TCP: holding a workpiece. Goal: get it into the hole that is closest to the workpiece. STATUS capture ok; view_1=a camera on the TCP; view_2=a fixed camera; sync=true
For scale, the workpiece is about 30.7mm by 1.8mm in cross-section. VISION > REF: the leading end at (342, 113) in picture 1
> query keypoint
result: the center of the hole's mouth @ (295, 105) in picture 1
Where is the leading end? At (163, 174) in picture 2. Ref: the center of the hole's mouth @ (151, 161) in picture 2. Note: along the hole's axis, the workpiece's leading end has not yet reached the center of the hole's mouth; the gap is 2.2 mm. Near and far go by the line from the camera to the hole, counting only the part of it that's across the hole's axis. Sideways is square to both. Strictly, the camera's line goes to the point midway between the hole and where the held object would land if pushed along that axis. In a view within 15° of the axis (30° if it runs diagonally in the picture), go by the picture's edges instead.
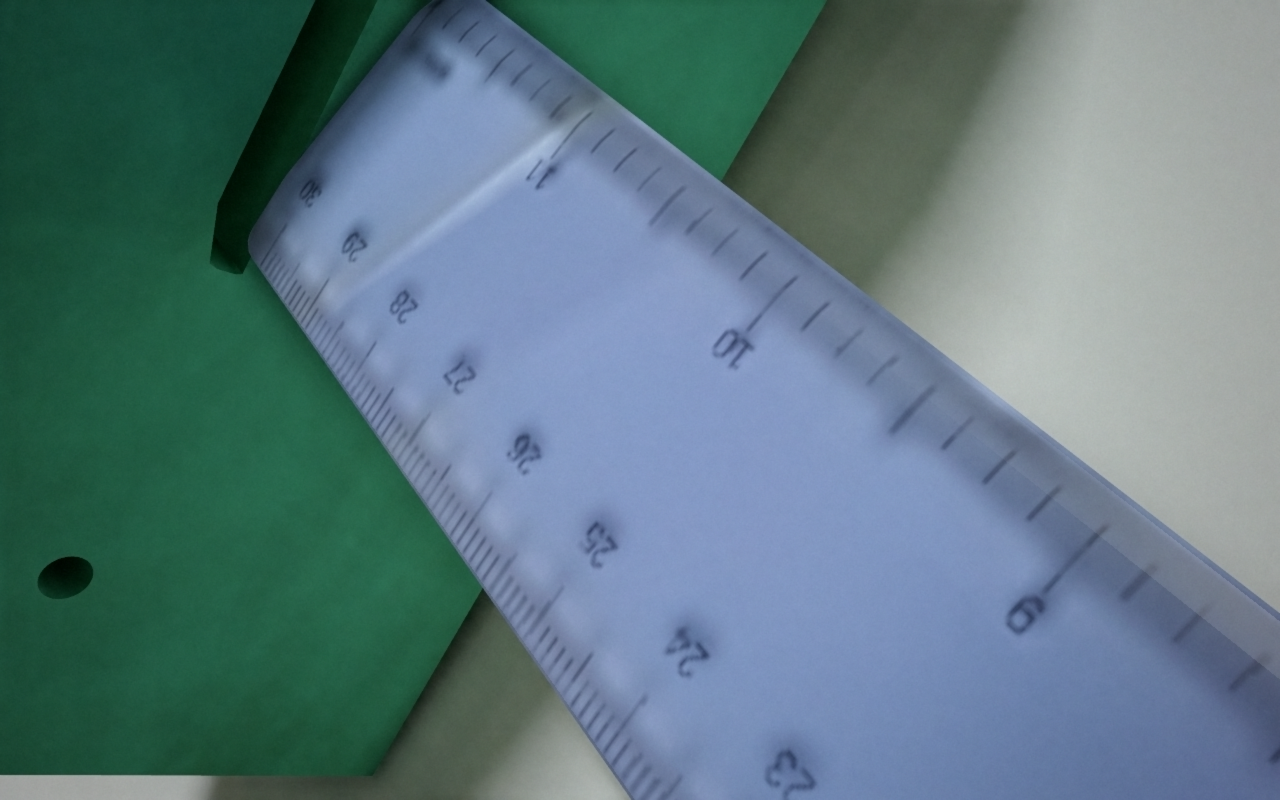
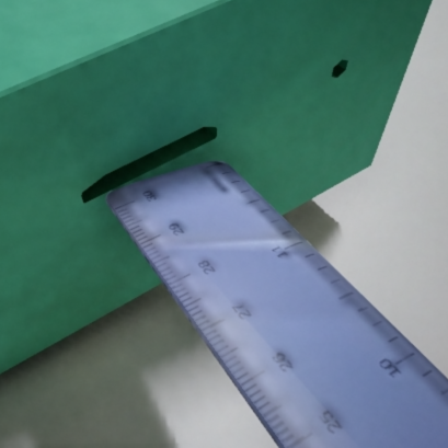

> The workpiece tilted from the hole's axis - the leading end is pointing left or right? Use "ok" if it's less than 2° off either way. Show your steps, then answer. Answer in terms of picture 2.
Leading end at (163, 174)
50 mm back along its center line: (330, 367)
If it were straight, that would be at (332, 367)
The difference has a component of 1.8 px left
At about 6.4 px/mm, that's 1.8 / 6.4 = 0.3 mm
Its tail end leans asin(0.3 / 50) = 0° that way
Answer: ok

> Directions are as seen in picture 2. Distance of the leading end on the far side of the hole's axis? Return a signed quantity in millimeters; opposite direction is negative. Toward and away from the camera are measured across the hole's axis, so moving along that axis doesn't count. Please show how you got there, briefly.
Picture 2: leading end at (163, 174), hole at (151, 161)
Picture 1: leading end at (342, 113), hole at (295, 105)
Let g be the gap along the axis, d the offset away from picture 2's camera, and s the offset to the right in picture 2
s ≈ 0.0 mm
In picture 2 it looks 3.9 mm out along the axis: 0.79 g + 0.62 d = 3.9
In picture 1 it looks 2.5 mm across the axis (right is positive): 0.72 d + 0.69 s = 2.5
Solving: g = 2.2 mm, d = 3.5 mm
Answer: 3.5

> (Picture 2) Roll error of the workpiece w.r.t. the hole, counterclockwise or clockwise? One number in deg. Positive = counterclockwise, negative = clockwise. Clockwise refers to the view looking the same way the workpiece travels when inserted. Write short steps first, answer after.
Across its leading end, its midline runs from (102, 193) to (217, 157)
Matched to the hole, that would run from (103, 203) to (219, 147)
So it's rolled about 12° clockwise
Answer: -12

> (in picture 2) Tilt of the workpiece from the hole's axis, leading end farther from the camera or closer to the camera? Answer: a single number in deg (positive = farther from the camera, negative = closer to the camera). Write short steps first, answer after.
If it were straight, the workpiece would be seen about 54° from end-on
It's seen about 53° from end-on
Its tail end leans 54 - 53 = 1° closer to the camera, so its leading end points farther from the camera
Answer: 1
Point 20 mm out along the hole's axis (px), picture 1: (387, 201)
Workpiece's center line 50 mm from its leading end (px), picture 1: (624, 413)
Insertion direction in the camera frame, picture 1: [-0.53, -0.52, 0.67]
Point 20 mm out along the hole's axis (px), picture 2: (205, 223)
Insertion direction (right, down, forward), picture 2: [-0.48, -0.62, 0.62]
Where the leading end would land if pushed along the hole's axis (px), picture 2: (158, 168)
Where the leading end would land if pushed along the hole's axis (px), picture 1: (333, 103)

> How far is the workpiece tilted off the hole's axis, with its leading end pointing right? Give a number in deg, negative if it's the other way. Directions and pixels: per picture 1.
1

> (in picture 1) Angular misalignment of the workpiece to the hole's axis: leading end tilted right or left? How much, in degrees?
Right, 1°
